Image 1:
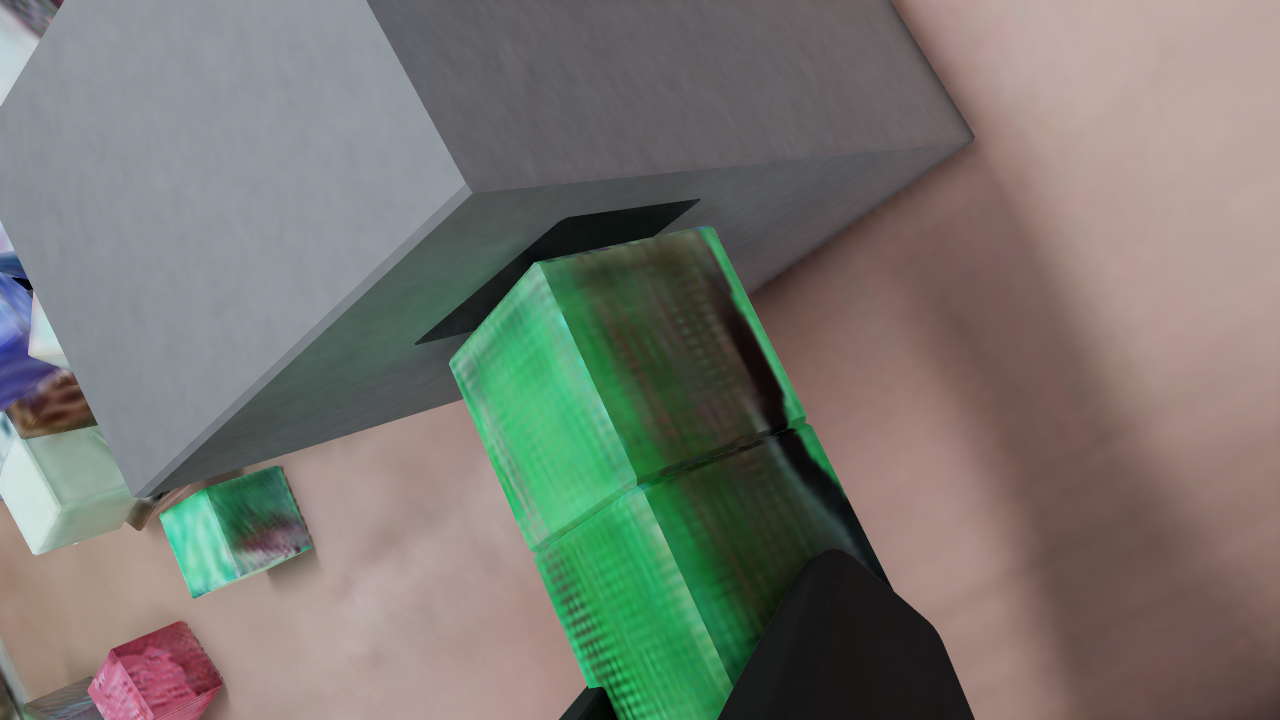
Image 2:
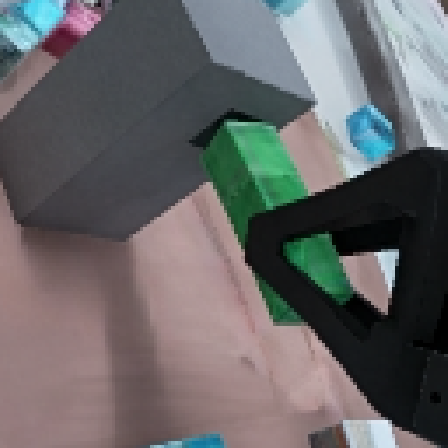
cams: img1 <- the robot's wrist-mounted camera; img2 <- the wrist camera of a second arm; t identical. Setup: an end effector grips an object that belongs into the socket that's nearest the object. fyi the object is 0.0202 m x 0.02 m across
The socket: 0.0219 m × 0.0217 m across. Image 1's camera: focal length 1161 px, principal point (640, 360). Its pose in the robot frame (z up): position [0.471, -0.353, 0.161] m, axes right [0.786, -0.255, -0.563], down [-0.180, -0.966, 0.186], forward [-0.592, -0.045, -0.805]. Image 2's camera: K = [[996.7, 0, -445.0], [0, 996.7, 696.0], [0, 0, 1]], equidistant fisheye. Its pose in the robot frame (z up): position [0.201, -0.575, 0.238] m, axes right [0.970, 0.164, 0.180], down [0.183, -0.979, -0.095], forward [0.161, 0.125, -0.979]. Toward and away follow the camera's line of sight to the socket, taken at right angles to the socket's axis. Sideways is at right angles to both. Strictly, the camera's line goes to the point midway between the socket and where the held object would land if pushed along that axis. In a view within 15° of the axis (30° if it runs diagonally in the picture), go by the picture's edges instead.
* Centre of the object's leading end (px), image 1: (577, 292)
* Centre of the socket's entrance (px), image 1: (560, 270)
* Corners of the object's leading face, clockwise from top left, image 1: (531, 260), (714, 221), (612, 317), (444, 361)
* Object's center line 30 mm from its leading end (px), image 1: (716, 593)
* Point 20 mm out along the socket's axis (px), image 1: (664, 458)
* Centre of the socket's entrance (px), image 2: (230, 133)
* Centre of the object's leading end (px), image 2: (236, 141)
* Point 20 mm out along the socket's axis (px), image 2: (253, 188)
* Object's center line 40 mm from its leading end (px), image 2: (289, 249)
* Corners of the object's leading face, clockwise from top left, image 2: (224, 120), (273, 123), (247, 160), (198, 158)
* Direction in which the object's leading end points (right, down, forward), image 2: [-0.14, -0.98, 0.16]
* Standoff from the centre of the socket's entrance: 3 mm
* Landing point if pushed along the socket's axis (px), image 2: (232, 133)
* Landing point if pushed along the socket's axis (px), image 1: (562, 266)

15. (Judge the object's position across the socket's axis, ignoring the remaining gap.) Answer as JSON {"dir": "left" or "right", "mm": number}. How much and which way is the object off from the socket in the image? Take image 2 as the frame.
{"dir": "right", "mm": 1}

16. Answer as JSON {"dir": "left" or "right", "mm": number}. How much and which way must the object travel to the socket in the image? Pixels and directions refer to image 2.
{"dir": "left", "mm": 1}

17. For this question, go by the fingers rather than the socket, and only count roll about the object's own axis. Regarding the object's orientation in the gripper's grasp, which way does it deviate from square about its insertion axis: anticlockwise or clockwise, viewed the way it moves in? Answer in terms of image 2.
Anticlockwise

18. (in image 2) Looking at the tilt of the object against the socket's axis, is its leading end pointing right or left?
Left

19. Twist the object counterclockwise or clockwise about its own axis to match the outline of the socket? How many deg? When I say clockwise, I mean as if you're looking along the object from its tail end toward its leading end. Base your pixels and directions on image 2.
Clockwise, 17°

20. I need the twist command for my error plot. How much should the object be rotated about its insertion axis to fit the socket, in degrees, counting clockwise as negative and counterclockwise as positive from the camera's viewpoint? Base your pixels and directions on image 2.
-17°

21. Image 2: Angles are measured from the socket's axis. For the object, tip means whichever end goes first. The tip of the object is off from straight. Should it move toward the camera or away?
toward
